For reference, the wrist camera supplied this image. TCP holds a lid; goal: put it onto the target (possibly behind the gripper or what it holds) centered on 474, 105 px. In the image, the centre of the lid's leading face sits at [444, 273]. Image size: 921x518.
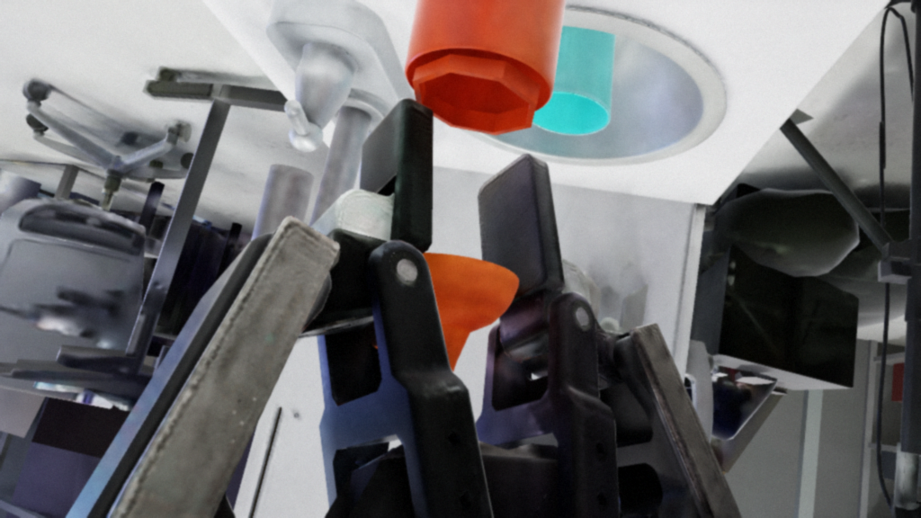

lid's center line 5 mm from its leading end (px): [442, 294]
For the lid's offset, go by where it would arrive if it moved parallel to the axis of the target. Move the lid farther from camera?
No
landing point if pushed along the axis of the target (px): [476, 129]
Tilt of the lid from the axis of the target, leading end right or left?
left
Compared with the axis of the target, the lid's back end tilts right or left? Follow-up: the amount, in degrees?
right, 5 degrees
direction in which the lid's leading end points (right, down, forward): [0.11, -0.95, 0.31]
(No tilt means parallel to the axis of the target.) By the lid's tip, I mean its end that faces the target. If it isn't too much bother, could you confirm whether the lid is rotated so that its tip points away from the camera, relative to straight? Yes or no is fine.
Yes
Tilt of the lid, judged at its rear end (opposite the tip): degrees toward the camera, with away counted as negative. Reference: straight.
6°
